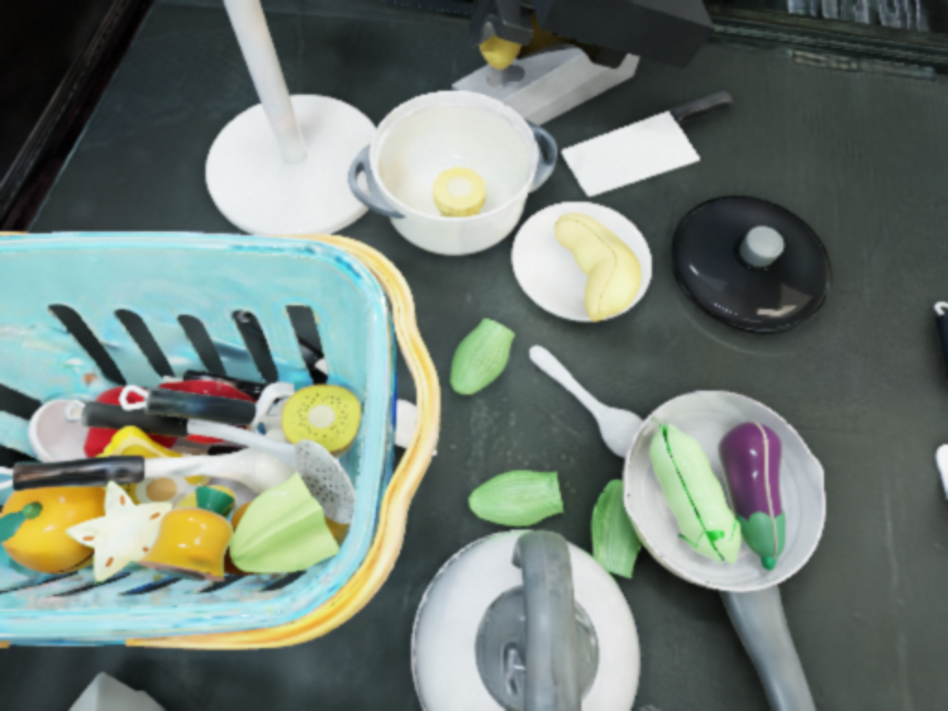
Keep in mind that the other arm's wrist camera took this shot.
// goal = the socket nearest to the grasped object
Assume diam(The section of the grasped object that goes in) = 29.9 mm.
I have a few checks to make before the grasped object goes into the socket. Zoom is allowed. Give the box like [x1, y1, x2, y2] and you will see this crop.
[380, 0, 570, 190]
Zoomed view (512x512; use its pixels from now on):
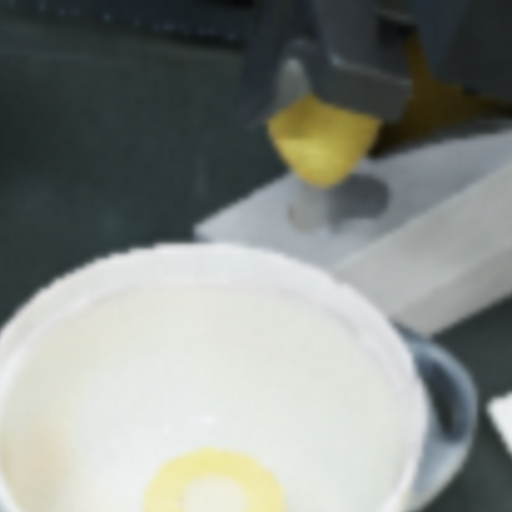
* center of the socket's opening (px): (338, 204)
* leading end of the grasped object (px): (322, 185)
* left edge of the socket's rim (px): (287, 217)
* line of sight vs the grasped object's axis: 64.8°
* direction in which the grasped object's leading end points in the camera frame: [0.01, 0.64, 0.77]
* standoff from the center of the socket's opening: 6.0 mm
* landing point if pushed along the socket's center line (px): (325, 204)
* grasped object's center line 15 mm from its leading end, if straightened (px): (312, 135)
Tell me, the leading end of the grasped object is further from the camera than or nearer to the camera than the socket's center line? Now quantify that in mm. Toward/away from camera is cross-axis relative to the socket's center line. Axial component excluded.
Hard to tell from this view: somewhere between 8.0 mm nearer and 4.0 mm further. I'd look again from closer, or from another side.
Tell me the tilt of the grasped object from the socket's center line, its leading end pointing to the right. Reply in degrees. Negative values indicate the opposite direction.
-11.7
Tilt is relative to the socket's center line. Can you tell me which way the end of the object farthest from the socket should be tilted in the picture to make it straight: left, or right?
Left
